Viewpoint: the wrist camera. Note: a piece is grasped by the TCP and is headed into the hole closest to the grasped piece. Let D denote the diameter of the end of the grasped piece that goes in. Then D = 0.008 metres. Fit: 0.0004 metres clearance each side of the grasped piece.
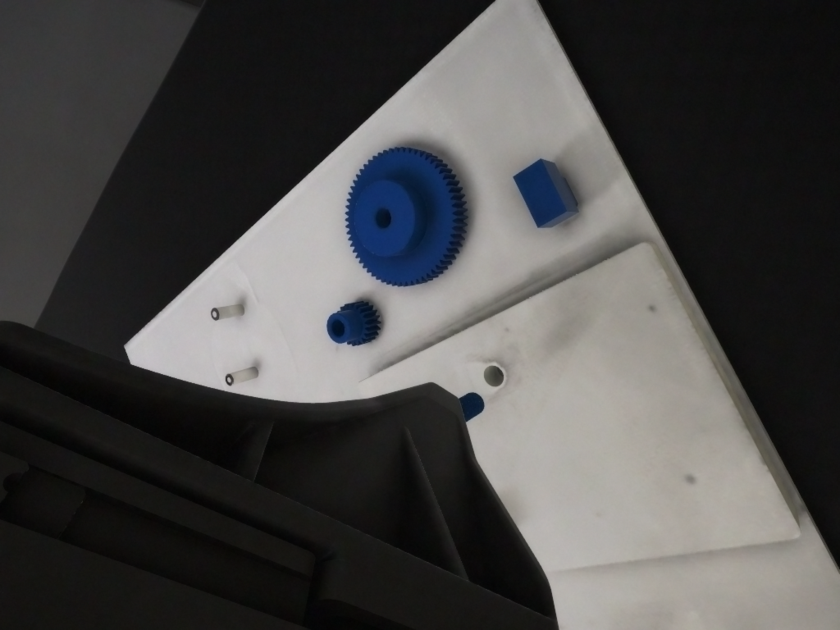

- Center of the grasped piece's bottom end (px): (474, 403)
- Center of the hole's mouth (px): (493, 376)
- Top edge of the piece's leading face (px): (474, 392)
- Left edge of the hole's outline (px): (483, 374)
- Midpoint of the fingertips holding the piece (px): (427, 404)
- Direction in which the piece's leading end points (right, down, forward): [0.57, -0.14, 0.81]
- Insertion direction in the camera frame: [0.54, -0.15, 0.83]
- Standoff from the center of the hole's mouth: 31.9 mm
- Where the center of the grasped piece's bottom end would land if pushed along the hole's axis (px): (509, 379)
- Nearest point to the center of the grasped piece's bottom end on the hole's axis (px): (456, 398)
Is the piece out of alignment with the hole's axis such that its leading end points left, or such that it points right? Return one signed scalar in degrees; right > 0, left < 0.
+2
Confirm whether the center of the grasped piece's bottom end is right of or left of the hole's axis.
Right
